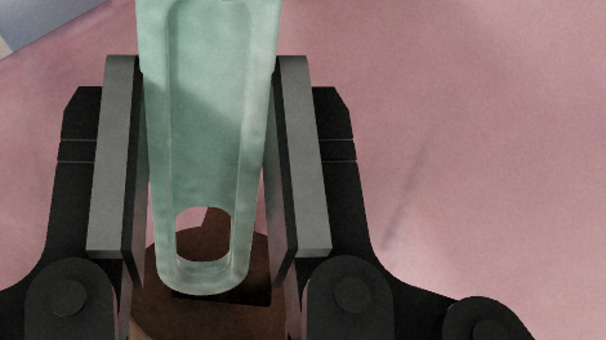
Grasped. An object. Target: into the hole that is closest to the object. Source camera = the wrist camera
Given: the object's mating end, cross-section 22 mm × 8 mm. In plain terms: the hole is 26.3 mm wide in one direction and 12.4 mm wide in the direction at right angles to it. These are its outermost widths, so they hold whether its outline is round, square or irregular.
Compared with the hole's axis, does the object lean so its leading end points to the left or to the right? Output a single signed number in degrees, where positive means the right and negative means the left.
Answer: 0
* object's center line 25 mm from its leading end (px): [203, 214]
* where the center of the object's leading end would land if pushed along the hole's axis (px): [201, 289]
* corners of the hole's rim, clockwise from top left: [171, 262], [272, 272], [271, 307], [162, 296]
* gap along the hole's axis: 1.8 mm
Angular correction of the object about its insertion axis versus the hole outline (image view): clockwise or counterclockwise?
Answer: clockwise
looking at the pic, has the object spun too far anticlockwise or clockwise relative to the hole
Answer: anticlockwise
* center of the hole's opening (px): [219, 283]
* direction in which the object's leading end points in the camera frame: [-0.03, 0.77, 0.63]
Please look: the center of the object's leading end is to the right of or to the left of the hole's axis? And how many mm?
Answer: 4.3 mm left
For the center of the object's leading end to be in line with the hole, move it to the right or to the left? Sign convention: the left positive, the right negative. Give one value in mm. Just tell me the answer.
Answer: -4.3
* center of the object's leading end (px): [202, 283]
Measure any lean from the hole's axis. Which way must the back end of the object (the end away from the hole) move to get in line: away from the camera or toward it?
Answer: Away from the camera
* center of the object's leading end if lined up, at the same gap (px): [219, 278]
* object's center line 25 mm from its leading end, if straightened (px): [203, 201]
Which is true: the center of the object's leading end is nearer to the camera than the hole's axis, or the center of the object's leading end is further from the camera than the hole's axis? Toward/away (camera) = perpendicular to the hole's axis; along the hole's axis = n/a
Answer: nearer
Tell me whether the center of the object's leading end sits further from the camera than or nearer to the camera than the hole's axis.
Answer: nearer
